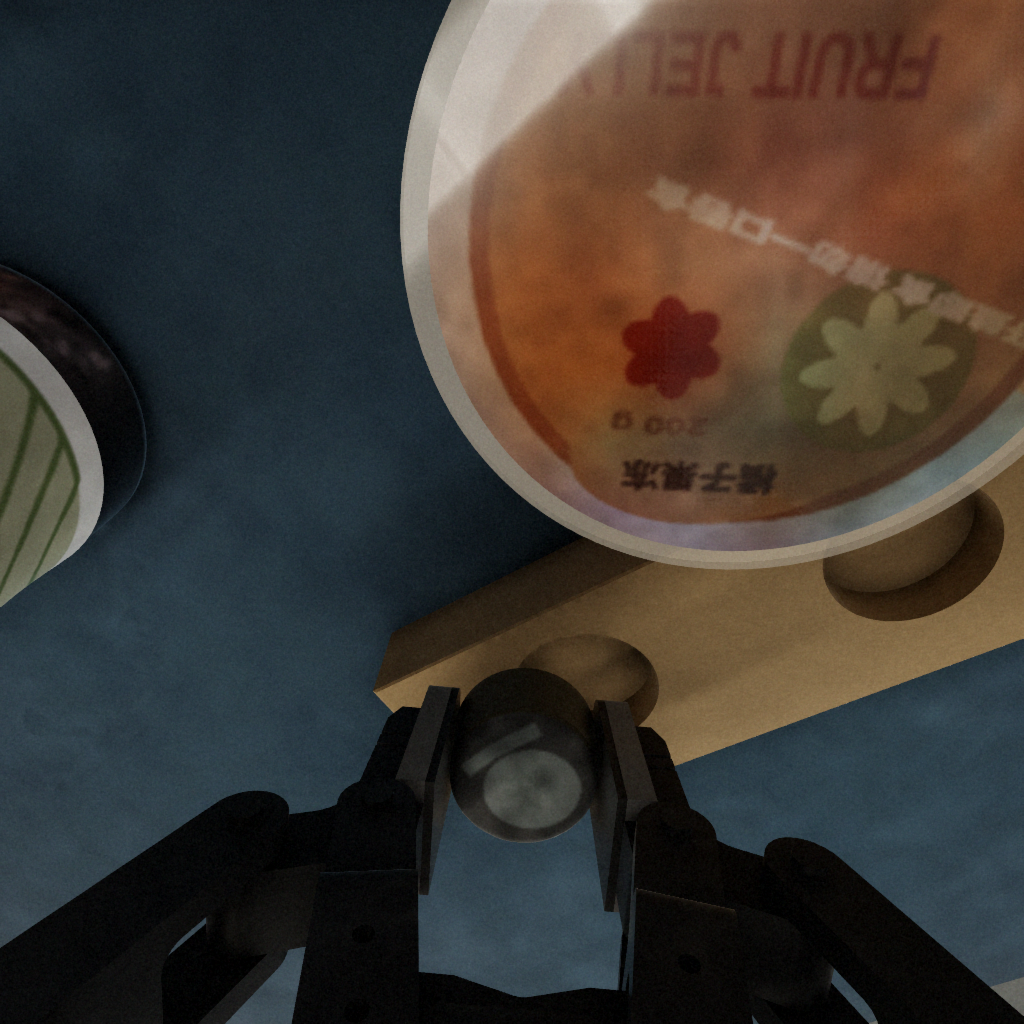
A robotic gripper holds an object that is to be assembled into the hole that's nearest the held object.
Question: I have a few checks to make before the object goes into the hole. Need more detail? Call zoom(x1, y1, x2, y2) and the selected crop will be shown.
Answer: zoom(350, 500, 780, 930)
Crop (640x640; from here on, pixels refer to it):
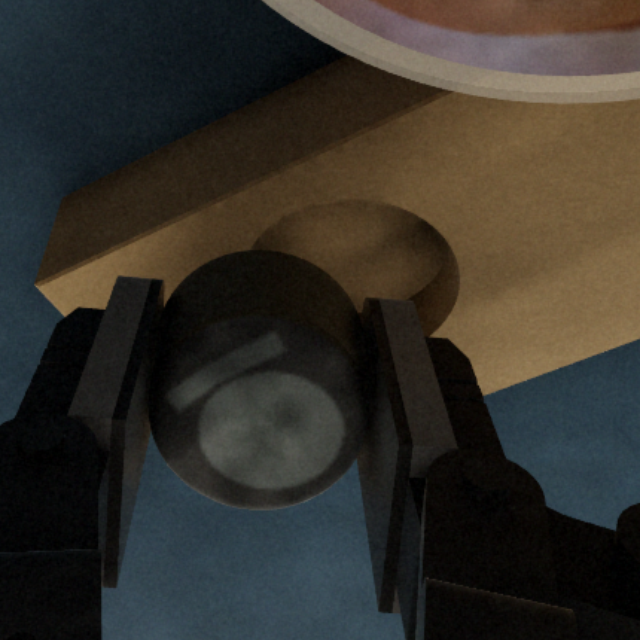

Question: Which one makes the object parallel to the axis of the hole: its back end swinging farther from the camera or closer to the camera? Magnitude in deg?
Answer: farther, 17°

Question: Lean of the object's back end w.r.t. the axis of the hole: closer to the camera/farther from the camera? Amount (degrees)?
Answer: closer, 17°

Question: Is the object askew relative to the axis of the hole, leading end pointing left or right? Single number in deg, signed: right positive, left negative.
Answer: -1

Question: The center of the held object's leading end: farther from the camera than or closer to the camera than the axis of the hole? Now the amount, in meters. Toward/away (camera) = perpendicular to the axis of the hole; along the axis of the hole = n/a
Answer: closer, 0.002 m

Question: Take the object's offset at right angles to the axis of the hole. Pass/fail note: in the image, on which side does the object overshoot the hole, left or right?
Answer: Left

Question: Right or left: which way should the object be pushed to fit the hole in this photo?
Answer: It should be pushed to the right.

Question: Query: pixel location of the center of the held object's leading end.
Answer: (260, 345)

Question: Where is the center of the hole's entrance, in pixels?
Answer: (350, 284)

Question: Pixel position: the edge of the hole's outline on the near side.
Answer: (352, 198)

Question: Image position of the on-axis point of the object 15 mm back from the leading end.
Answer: (257, 404)

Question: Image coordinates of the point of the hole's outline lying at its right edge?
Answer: (459, 285)

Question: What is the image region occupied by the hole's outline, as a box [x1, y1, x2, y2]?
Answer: [242, 199, 459, 360]

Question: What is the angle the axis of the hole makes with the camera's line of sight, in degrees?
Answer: 44°

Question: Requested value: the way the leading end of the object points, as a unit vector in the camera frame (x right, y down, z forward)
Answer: [0.04, -0.21, 0.98]

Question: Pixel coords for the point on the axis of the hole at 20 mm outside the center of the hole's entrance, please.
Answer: (355, 384)

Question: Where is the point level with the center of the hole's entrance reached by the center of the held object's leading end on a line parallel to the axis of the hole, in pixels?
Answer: (263, 275)

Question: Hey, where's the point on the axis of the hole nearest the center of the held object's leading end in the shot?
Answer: (354, 354)
